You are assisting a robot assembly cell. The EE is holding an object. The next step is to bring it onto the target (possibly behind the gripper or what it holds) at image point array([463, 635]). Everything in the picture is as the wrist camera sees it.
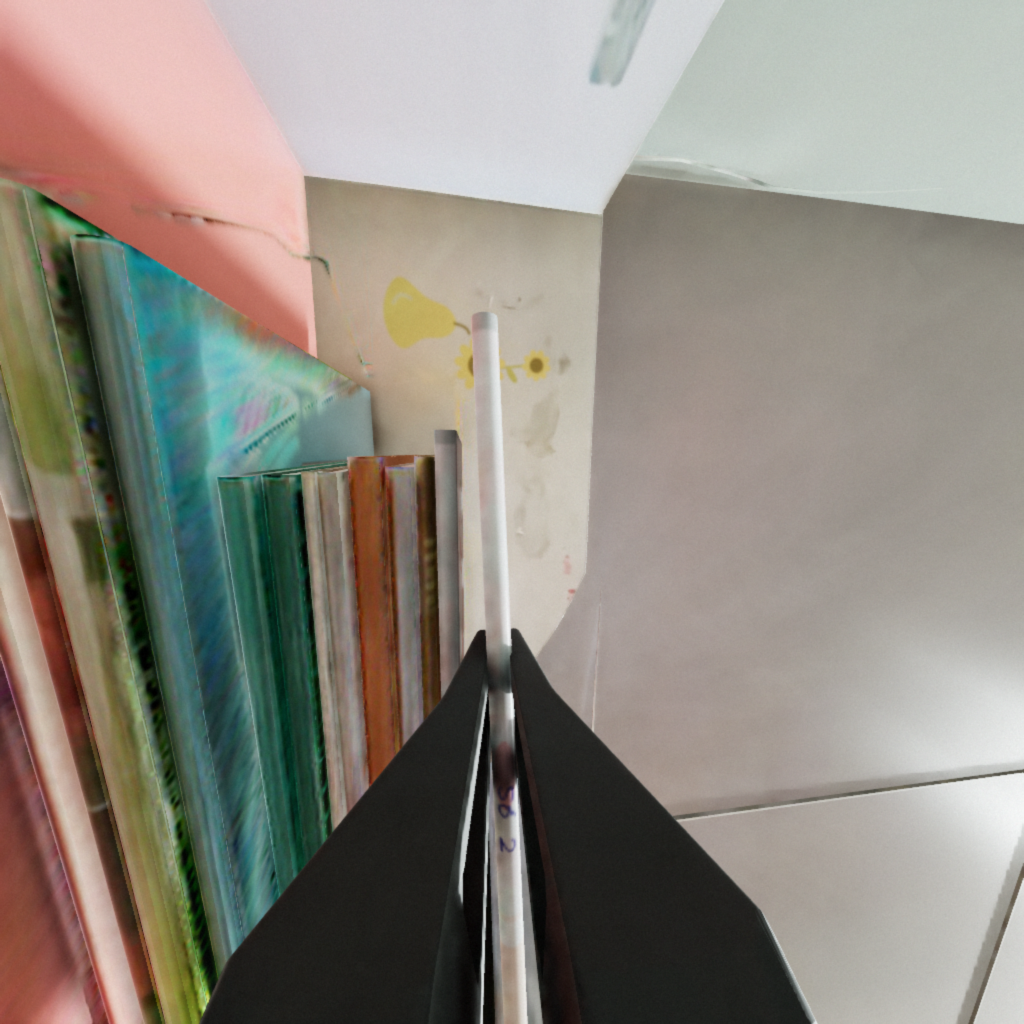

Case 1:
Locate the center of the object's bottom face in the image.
(492, 629)
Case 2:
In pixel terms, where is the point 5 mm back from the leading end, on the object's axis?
(503, 628)
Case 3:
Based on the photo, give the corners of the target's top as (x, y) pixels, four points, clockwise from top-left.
(458, 428), (462, 443), (465, 705), (465, 999)
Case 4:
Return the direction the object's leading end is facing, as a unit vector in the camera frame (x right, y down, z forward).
[-1.00, 0.04, -0.05]
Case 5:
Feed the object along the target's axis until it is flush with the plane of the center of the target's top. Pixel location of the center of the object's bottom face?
(463, 631)
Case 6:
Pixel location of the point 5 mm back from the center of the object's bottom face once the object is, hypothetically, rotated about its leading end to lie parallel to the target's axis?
(503, 629)
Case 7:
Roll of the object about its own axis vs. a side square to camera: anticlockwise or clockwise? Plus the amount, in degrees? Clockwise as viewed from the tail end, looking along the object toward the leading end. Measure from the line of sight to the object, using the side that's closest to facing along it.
anticlockwise, 22.0°
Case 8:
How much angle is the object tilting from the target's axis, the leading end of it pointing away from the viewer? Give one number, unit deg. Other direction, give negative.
+5.2
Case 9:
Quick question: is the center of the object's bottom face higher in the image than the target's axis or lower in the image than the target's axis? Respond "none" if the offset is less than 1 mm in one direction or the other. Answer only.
higher
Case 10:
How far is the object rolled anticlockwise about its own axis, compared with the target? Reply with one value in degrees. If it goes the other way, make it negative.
-6.7
